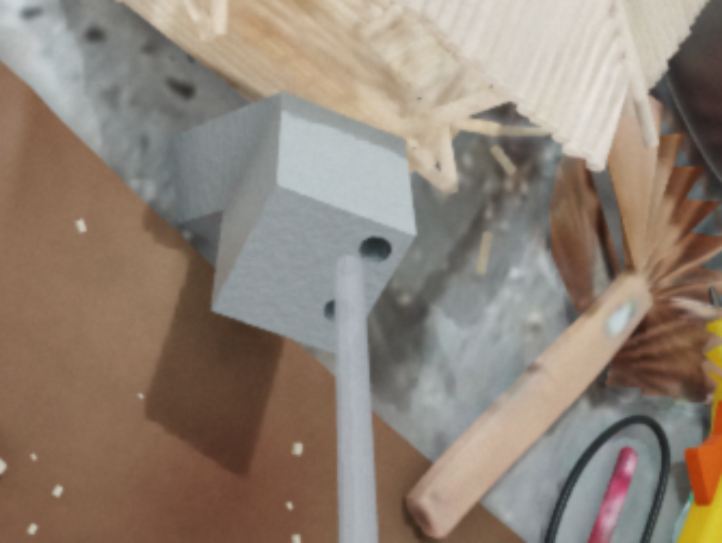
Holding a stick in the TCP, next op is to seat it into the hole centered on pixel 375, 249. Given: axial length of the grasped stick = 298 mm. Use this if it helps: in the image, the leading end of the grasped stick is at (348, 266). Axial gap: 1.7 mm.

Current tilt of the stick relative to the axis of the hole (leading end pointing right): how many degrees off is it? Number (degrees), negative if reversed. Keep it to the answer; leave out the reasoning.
0

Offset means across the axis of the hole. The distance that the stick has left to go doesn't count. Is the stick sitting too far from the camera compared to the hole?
Yes

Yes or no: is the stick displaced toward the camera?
No

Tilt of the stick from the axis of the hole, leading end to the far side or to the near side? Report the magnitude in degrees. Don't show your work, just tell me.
0 degrees

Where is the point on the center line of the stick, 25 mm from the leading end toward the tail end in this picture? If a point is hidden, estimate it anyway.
(351, 332)

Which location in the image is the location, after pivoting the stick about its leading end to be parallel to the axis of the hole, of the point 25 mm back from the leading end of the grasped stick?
(350, 332)

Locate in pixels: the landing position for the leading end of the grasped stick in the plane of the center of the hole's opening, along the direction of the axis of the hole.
(348, 262)

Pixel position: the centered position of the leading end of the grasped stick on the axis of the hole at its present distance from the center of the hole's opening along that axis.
(375, 253)
